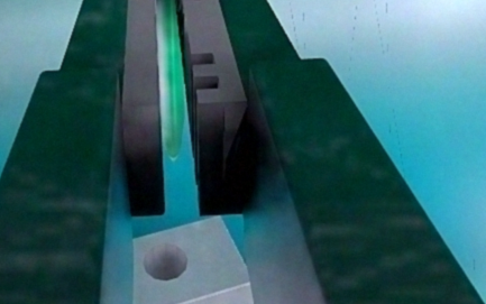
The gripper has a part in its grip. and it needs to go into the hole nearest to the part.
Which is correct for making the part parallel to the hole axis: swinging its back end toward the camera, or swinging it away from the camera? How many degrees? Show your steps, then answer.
If it were straight, the part would be seen about 47° from end-on
It's seen about 58° from end-on
Its back end leans 58 - 47 = 11° away from the camera, so its leading end points toward the camera
Answer: toward, 11°
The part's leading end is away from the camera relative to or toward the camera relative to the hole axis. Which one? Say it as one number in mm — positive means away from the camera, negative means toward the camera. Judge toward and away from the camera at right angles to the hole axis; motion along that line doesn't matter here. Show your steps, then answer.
Leading end at (173, 163), hole at (165, 261)
Gap along the axis ≈ 28.2 mm
Pushed straight in, it lands at (178, 263)
Its miss has a component of 2.7 px toward the camera
Scale that way ≈ 3.94 px/mm
Offset = 2.7 / 3.94 = 0.7 mm
Answer: -0.7
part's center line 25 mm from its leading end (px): (168, 37)
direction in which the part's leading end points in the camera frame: [0.04, 0.94, 0.35]
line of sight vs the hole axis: 39°
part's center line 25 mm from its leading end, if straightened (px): (168, 48)
